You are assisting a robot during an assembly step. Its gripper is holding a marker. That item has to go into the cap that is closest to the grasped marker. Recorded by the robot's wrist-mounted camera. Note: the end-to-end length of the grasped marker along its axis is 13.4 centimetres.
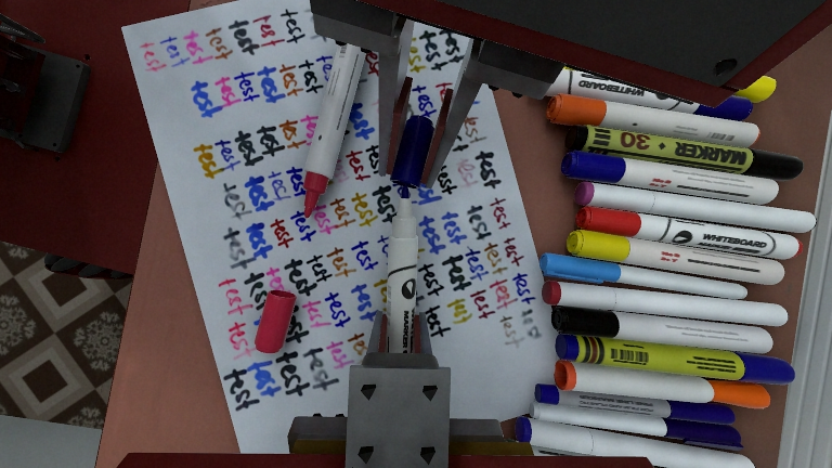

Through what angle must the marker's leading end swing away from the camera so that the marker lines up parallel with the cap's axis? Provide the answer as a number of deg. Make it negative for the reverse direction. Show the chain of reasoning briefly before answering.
If it were straight, the marker would be seen about 81° from end-on
It's seen about 92° from end-on
Its tail end leans 92 - 81 = 11° farther from the camera, so its leading end points closer to the camera
Final answer: 11
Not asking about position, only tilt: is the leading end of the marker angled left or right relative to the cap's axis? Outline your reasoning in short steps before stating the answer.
Leading end at (405, 185)
50 mm back along its center line: (402, 277)
If it were straight, that would be at (380, 278)
The difference has a component of 21.0 px right
At about 1.88 px/mm, that's 21.0 / 1.88 = 11.2 mm
Its tail end leans asin(11.2 / 50) = 13° that way, so its leading end points left
Final answer: Left
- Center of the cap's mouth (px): (404, 184)
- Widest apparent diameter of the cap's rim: 26 px
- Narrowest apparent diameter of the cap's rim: 4 px
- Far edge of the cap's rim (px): (404, 186)
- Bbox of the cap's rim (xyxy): [391, 180, 417, 188]
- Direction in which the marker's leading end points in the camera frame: [0.05, -0.98, -0.19]
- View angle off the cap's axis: 81°
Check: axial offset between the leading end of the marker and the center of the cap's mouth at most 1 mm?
Yes
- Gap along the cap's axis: 0.3 mm
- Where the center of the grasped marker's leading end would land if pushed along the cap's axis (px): (405, 184)
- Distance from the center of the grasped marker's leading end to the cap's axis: 1.2 mm
